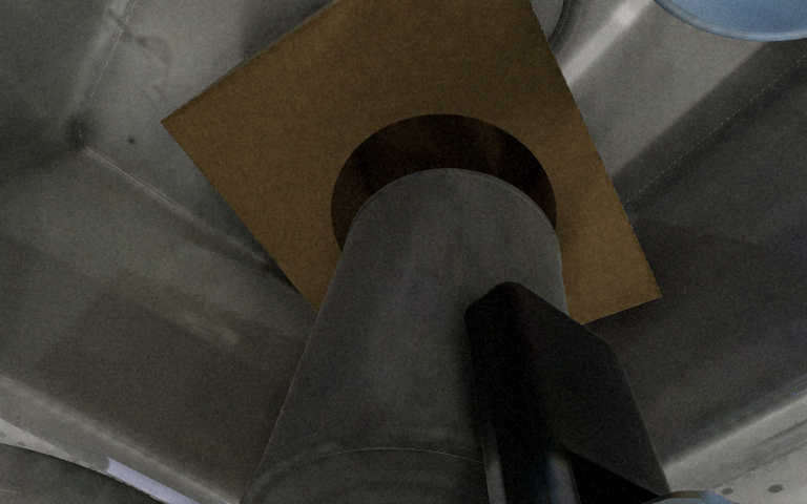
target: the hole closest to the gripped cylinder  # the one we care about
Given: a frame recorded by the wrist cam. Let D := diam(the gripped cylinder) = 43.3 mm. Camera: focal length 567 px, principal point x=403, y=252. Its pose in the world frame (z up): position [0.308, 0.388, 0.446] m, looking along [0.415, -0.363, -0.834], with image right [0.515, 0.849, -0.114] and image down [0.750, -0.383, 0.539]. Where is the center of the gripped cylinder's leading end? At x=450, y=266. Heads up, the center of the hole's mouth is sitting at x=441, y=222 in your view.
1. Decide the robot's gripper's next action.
Shift the gripped cylinder 2.7 mm left and 6.5 mm closer to the camera. Then push it straight in.
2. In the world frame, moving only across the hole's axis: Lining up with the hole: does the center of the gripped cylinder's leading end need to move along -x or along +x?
-x
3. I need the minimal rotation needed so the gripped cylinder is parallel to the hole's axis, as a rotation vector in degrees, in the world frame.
[-1, 0, 0]
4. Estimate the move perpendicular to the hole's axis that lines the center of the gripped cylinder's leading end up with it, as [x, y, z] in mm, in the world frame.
[-6.9, 1.4, 0.0]
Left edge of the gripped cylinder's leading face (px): x=344, y=255
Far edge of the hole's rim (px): x=433, y=310
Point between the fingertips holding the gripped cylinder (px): x=419, y=404
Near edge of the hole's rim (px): x=451, y=114
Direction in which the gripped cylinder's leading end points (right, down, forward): [0.13, -0.54, 0.83]
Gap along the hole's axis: 5.8 mm
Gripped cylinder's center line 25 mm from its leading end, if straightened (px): x=443, y=351
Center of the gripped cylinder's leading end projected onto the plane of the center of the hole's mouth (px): x=451, y=250
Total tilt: 0.9°
